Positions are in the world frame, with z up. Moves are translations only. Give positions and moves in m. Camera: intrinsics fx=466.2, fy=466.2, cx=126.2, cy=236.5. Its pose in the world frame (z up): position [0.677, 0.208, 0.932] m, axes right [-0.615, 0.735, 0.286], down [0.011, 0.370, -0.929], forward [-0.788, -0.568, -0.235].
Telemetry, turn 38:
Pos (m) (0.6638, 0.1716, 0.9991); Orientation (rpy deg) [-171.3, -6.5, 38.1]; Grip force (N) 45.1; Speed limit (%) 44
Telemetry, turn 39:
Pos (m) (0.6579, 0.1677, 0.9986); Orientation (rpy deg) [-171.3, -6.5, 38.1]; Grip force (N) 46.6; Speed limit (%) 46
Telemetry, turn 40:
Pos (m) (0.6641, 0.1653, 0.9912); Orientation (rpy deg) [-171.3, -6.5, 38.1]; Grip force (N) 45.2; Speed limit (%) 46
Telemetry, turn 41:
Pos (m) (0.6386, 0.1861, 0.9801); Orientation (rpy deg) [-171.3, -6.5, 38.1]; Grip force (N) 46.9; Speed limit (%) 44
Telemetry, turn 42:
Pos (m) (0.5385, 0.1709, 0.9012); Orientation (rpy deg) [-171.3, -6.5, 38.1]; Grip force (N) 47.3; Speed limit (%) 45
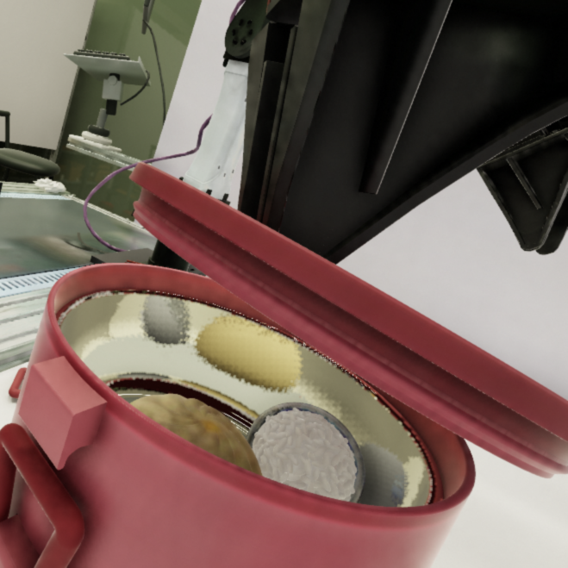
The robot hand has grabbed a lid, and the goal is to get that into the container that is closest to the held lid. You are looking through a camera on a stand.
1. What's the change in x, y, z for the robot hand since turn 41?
(-0.1001, -0.0152, -0.0789)

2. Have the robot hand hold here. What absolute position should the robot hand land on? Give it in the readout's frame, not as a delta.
(0.5385, 0.1709, 0.9012)
